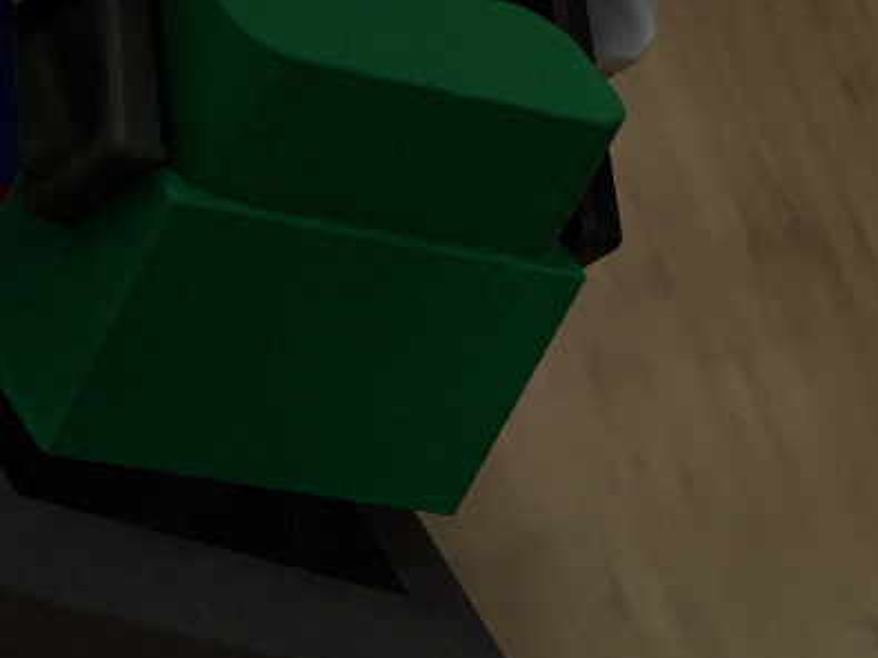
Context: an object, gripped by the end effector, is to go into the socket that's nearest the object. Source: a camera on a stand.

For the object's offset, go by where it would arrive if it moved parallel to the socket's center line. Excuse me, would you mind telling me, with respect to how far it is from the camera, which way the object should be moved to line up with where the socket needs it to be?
Farther from the camera

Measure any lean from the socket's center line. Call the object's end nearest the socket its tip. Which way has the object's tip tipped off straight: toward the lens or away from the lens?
Away from the lens, by 2.2°.

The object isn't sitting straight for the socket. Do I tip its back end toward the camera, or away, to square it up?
Away

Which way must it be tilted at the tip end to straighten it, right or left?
left

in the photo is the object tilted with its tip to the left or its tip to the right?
right
